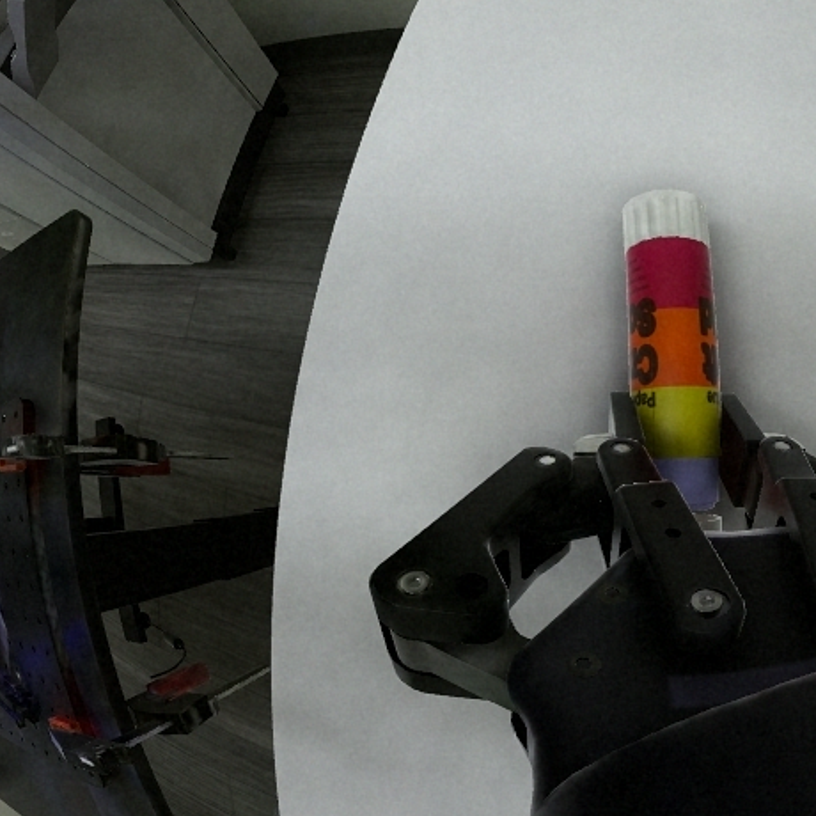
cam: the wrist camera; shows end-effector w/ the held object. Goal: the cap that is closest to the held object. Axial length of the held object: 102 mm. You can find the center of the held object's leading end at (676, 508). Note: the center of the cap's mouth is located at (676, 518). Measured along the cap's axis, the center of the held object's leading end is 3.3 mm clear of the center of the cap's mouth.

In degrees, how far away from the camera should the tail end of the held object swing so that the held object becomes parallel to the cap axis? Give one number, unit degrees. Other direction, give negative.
0
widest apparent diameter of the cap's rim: 84 px
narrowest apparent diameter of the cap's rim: 9 px
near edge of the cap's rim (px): (676, 523)
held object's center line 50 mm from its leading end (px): (673, 352)
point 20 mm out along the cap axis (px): (676, 455)
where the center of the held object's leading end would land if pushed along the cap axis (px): (676, 518)
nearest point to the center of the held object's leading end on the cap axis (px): (676, 507)
